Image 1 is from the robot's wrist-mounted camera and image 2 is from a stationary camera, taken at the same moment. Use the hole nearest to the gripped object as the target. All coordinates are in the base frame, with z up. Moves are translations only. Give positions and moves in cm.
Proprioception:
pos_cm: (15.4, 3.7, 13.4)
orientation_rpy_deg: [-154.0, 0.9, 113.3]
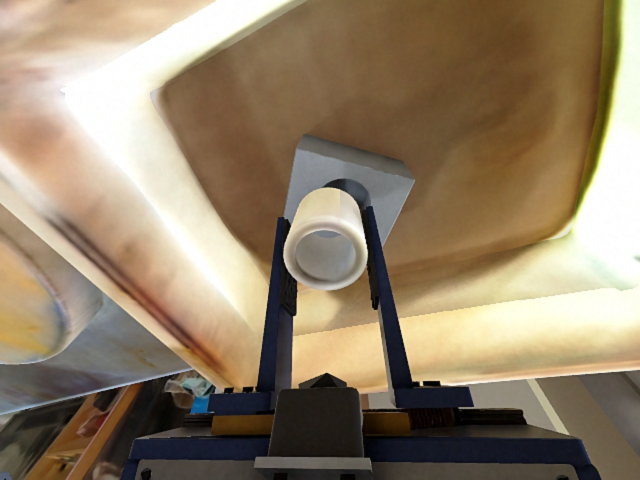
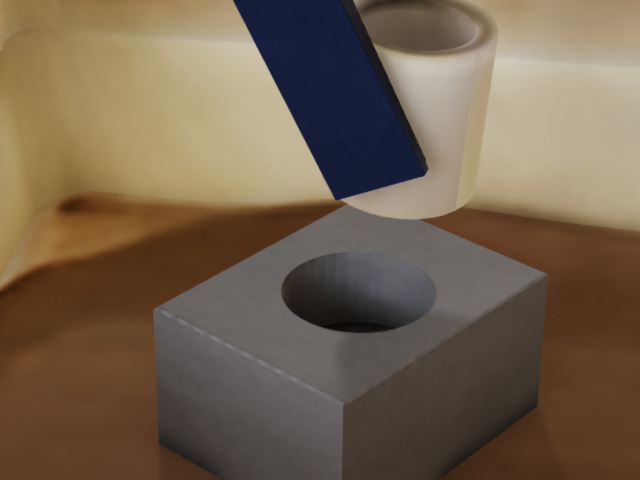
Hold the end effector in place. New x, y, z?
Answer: (15.4, 3.7, 13.4)

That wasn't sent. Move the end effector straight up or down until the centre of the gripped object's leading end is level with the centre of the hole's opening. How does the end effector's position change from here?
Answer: (0.0, 0.0, -3.2)
